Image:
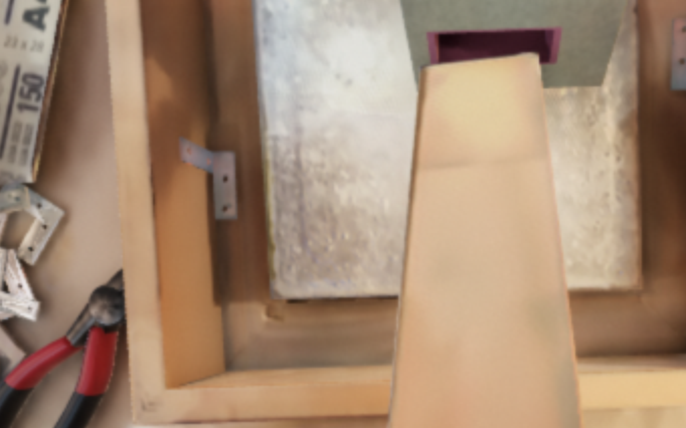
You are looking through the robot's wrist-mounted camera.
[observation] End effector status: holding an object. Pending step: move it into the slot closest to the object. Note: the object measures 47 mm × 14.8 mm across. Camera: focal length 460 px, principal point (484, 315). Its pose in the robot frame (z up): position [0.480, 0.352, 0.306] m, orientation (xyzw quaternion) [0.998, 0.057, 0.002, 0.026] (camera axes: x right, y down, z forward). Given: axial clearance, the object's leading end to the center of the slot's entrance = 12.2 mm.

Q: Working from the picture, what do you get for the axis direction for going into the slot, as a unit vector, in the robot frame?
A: [-0.15, 0.92, -0.35]
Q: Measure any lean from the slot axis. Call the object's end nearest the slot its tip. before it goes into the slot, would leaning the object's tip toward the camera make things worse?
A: no
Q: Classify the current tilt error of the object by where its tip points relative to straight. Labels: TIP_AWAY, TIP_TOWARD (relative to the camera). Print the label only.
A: TIP_AWAY
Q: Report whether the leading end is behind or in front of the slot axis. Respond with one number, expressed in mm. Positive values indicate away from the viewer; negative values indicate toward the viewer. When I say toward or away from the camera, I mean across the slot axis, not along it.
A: 1
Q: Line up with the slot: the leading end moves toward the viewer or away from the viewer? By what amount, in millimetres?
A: toward, 1 mm
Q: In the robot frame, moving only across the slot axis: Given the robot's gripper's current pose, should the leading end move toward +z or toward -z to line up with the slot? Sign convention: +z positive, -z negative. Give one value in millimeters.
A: 2
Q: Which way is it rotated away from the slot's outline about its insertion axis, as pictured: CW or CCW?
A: CCW
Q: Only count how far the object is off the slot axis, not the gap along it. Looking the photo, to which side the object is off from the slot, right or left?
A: Left
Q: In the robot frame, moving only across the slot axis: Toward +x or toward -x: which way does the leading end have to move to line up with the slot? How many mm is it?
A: +x, 6 mm
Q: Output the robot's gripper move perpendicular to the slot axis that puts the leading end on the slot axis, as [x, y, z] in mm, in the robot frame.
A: [6.1, 1.6, 1.6]
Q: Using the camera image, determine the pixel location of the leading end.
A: (480, 75)
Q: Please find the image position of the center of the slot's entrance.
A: (494, 48)
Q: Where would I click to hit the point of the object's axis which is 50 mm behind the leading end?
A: (483, 155)
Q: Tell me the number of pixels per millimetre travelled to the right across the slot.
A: 2.4
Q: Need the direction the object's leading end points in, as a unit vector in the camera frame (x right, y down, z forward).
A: [-0.03, -0.84, 0.54]
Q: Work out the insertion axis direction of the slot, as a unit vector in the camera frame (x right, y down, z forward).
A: [-0.04, -0.95, 0.30]
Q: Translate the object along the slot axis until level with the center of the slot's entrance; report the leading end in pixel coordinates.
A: (479, 52)
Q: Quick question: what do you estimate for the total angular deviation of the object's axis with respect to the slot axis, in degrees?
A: 15 degrees
